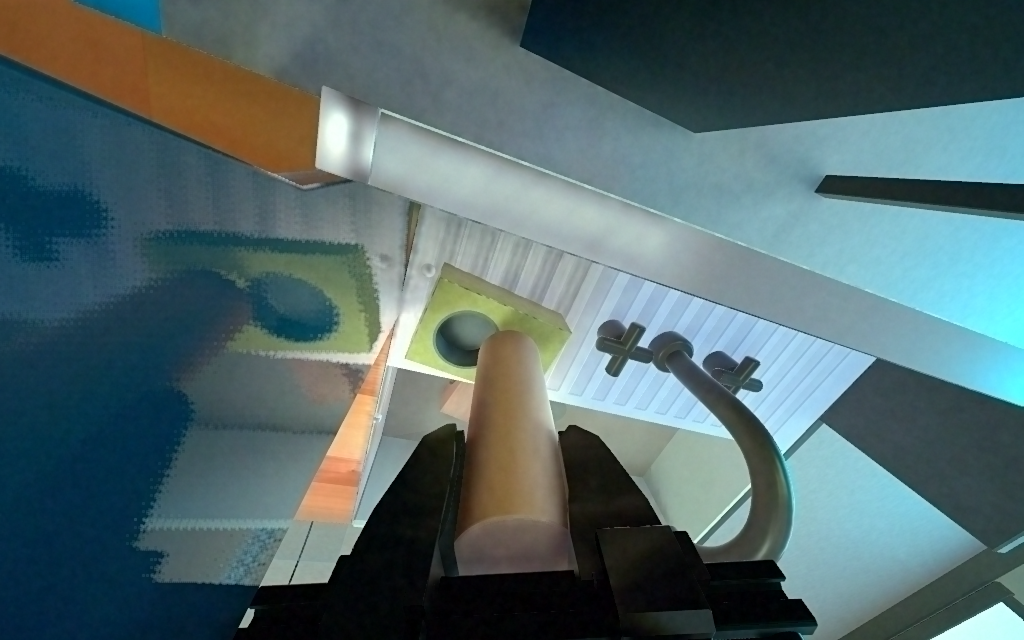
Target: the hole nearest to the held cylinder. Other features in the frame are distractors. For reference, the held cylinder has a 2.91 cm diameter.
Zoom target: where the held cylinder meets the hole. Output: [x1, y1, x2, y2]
[310, 290, 660, 640]
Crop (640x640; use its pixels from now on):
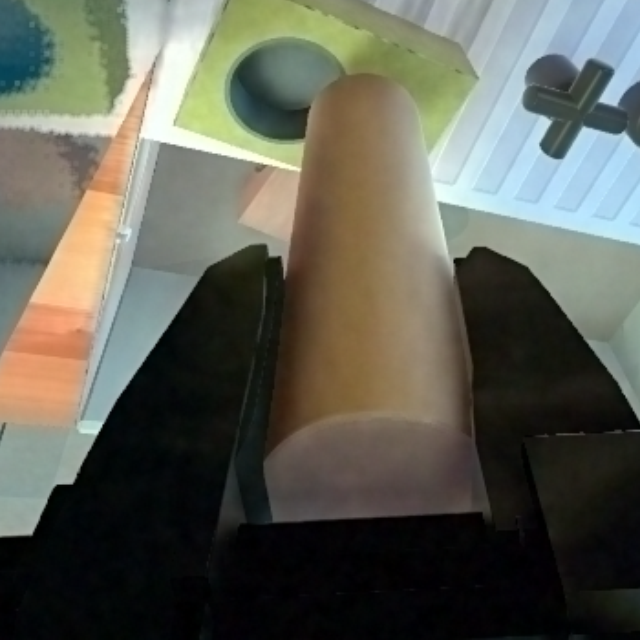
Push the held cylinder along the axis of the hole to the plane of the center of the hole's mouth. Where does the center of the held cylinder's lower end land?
(357, 88)
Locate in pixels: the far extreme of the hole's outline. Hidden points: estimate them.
(292, 140)
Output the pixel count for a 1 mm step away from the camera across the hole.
3.0
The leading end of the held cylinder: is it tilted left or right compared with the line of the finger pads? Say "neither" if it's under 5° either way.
neither
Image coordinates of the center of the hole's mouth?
(287, 93)
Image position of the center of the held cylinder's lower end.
(363, 123)
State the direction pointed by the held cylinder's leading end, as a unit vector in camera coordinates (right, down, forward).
[-0.03, -0.40, 0.92]
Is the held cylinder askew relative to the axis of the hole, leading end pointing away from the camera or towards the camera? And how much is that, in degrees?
Away, 4°
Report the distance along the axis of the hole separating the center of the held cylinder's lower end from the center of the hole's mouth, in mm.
17.9 mm
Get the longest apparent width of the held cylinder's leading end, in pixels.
111 px
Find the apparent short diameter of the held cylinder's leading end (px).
96 px
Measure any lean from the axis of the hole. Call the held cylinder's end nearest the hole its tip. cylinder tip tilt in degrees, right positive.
4
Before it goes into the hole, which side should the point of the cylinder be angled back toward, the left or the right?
It should be angled back toward the left.
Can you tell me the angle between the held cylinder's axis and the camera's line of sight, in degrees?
30°
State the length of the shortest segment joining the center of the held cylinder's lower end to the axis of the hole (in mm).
20.1 mm
